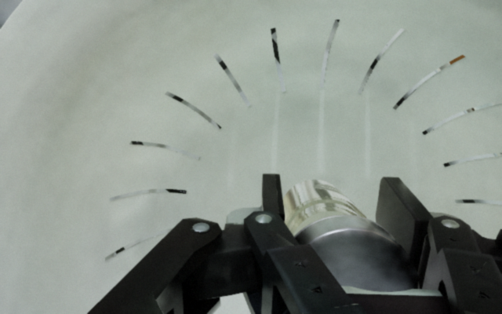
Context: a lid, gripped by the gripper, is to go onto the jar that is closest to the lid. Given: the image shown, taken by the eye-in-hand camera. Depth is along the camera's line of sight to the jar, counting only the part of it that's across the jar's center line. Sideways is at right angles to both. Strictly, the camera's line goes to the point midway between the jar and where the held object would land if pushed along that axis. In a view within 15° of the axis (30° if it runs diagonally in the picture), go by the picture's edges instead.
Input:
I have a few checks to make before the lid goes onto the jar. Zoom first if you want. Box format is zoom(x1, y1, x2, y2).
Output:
zoom(220, 124, 410, 314)
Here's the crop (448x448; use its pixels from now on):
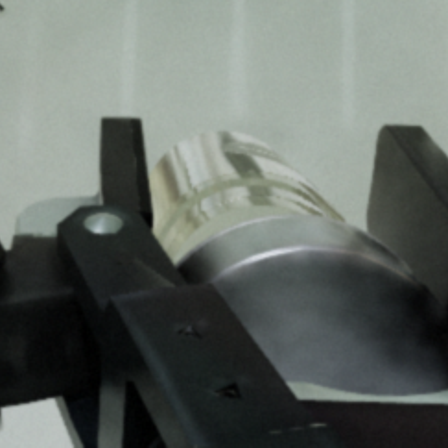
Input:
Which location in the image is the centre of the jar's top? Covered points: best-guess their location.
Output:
(261, 302)
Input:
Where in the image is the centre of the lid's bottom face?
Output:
(285, 357)
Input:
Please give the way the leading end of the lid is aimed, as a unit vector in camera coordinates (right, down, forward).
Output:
[-0.01, -0.16, 0.99]
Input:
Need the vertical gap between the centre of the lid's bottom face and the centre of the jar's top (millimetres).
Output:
30.5
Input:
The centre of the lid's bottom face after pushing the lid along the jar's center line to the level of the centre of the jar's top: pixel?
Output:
(260, 299)
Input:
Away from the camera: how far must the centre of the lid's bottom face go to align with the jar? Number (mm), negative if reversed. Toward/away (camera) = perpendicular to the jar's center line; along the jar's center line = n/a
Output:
0.6
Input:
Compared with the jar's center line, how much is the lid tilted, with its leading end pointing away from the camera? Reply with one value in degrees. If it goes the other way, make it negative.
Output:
-7
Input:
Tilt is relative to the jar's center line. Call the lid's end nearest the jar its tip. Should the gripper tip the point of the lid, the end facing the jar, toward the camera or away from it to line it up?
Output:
Away from it
